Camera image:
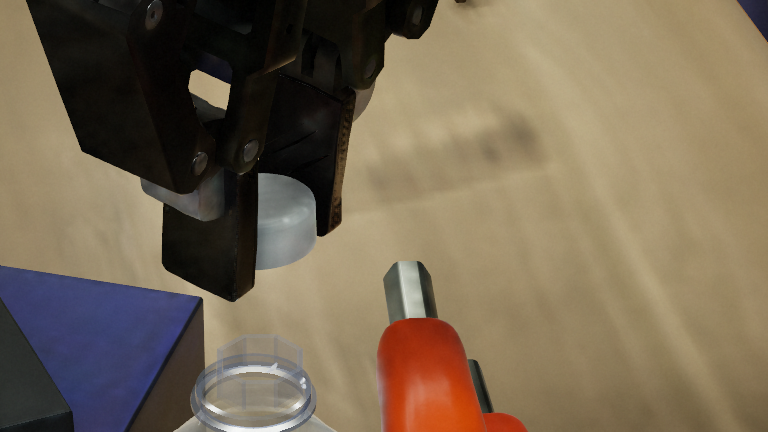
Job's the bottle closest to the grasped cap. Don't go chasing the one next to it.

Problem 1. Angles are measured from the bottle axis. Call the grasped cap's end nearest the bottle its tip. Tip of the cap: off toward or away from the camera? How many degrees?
Toward, 2.4°

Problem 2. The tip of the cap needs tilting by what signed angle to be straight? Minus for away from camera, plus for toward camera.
-2.4°

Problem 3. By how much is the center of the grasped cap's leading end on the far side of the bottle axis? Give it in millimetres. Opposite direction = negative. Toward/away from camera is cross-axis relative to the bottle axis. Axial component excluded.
-0.1

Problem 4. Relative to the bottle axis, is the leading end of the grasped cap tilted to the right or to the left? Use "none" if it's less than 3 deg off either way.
right

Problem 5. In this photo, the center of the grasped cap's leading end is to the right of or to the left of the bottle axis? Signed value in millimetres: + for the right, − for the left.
-0.2

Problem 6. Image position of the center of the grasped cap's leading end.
(258, 240)

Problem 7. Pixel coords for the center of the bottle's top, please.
(260, 358)

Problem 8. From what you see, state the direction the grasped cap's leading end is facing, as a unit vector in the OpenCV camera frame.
[0.05, 0.87, 0.49]

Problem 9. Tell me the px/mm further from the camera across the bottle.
2.4

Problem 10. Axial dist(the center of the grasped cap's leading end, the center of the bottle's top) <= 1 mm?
no

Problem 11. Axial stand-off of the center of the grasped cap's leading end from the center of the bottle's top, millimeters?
32.7 mm

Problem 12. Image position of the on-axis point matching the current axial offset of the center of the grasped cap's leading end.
(260, 240)

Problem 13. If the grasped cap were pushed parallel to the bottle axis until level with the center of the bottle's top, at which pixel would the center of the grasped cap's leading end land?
(259, 358)
